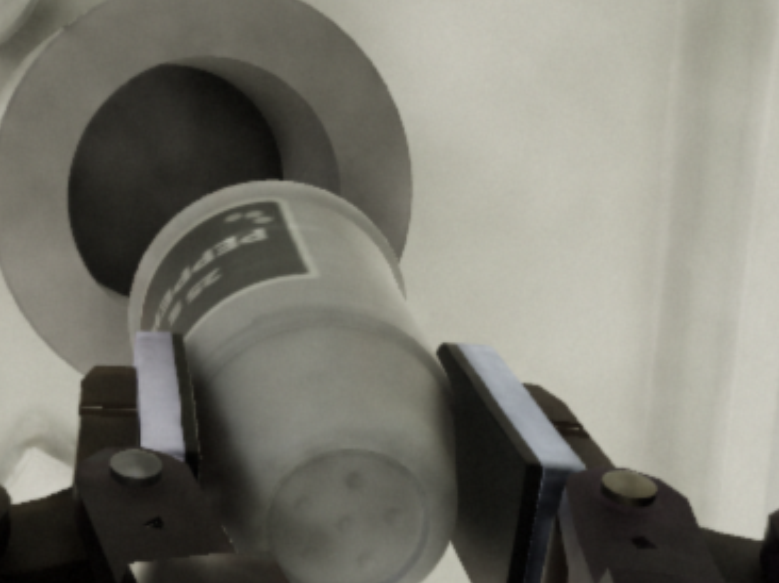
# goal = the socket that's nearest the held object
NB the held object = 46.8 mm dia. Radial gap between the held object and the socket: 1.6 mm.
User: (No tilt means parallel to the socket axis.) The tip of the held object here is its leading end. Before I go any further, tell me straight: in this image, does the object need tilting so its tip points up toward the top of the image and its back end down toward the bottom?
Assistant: No
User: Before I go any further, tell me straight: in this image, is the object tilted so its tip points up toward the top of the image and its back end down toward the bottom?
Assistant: Yes
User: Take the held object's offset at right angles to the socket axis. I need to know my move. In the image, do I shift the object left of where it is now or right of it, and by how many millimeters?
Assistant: Left of it, 7 mm
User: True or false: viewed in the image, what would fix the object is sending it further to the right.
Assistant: False
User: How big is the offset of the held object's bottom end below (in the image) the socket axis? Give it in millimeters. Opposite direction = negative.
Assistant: 19
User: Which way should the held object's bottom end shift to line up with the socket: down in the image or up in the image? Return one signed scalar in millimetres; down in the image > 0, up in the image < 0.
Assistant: -19
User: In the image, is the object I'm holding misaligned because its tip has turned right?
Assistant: Yes
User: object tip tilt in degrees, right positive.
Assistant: 7
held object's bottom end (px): [265, 312]
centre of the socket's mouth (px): [206, 196]
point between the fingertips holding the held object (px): [302, 406]
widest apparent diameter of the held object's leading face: 277 px
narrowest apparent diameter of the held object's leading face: 257 px
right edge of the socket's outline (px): [340, 195]
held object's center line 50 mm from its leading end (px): [314, 441]
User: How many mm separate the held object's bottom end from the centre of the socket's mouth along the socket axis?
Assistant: Hard to tell from nearly end-on: roughly 4 to 27 mm. A look from the side would help.
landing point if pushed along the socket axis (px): [244, 299]
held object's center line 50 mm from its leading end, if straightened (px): [367, 374]
